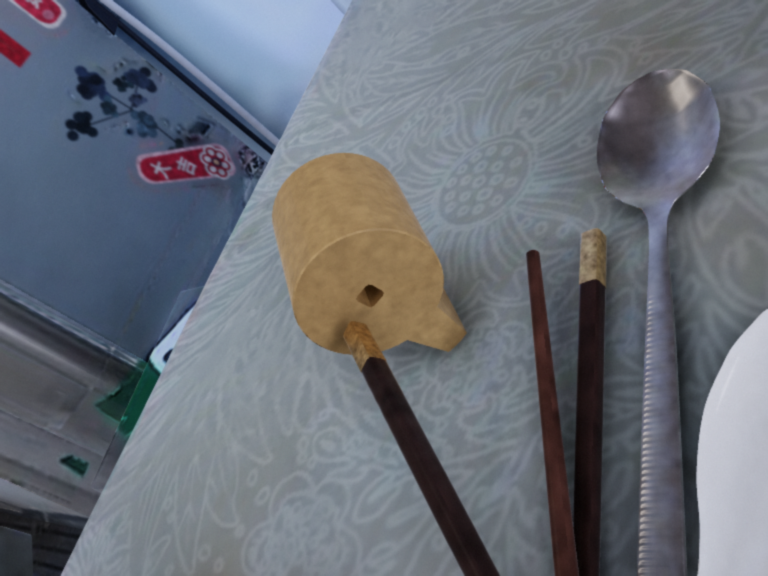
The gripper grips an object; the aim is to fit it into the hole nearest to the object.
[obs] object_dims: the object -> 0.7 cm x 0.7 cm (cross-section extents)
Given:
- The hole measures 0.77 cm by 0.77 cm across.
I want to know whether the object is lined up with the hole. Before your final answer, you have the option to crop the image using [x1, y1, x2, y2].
[260, 240, 420, 400]
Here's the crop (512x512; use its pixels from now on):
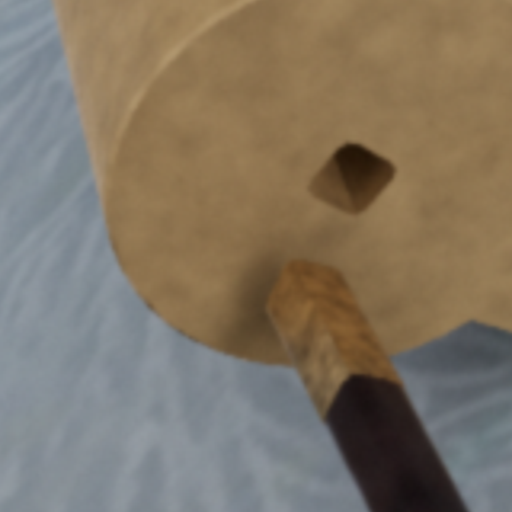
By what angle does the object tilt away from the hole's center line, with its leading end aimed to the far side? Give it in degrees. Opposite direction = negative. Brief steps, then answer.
If it were straight, the object would be seen about 40° from end-on
It's seen about 37° from end-on
Its rear end leans 40 - 37 = 3° to the near side, so its leading end points to the far side
=> +3
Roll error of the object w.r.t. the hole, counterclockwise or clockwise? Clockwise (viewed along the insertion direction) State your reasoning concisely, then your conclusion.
Across its leading end, its midline runs from (288, 313) to (315, 258)
Matched to the hole, that would run from (282, 311) to (321, 260)
So it's rolled about 12° counterclockwise
=> counterclockwise
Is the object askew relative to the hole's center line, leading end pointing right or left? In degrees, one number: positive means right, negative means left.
-5
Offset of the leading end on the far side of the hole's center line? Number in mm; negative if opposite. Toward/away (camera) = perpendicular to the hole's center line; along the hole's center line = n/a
+6.0
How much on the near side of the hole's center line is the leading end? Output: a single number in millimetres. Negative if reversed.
-6.0
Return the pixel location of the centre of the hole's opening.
(352, 179)
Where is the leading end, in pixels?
(302, 286)
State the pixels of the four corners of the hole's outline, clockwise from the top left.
(347, 138), (402, 168), (357, 219), (302, 190)
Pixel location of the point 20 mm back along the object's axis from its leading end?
(358, 394)
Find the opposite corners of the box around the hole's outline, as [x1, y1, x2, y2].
[302, 138, 402, 219]
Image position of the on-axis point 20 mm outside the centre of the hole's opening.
(397, 296)
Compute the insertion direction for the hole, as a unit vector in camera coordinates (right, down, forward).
[-0.24, -0.57, 0.78]
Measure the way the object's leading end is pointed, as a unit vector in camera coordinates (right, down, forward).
[-0.31, -0.49, 0.82]
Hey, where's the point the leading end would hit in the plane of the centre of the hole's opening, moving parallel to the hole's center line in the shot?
(289, 248)
